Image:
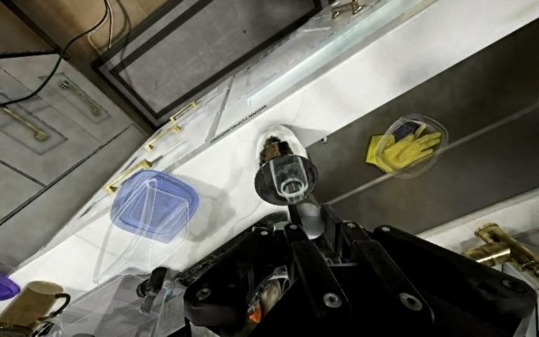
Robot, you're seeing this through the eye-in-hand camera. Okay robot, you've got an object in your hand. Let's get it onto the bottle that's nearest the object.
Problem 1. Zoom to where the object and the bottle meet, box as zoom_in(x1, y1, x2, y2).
zoom_in(260, 150, 360, 250)
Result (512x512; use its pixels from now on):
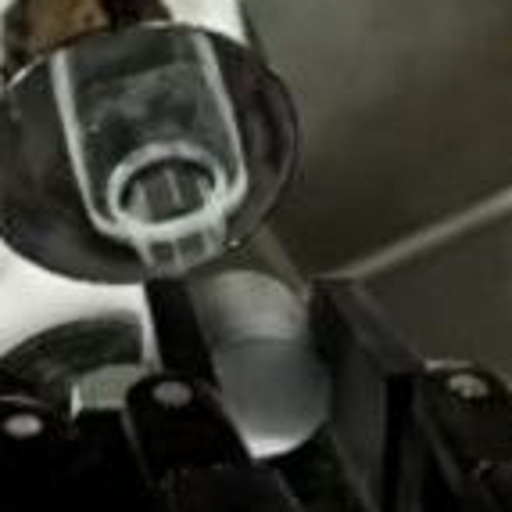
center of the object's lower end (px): x=236, y=328
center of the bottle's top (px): x=180, y=238
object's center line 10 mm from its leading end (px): x=247, y=364
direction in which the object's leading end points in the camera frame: [-0.02, -0.35, 0.94]
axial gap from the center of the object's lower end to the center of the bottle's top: 22.8 mm
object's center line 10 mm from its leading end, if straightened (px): x=250, y=375
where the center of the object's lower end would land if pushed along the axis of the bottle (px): x=207, y=238
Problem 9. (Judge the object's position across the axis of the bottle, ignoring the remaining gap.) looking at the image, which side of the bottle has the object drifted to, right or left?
right
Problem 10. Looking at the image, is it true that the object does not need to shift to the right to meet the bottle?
Yes
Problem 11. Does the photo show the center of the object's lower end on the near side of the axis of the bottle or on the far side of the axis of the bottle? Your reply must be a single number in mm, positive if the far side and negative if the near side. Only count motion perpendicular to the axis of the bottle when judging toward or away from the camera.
1.8
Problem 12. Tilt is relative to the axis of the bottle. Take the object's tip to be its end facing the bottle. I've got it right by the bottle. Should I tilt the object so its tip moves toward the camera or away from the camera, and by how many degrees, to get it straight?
Tip toward the camera, 14°
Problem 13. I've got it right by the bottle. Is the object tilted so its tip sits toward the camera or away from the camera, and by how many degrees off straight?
Tip away from the camera, 14°
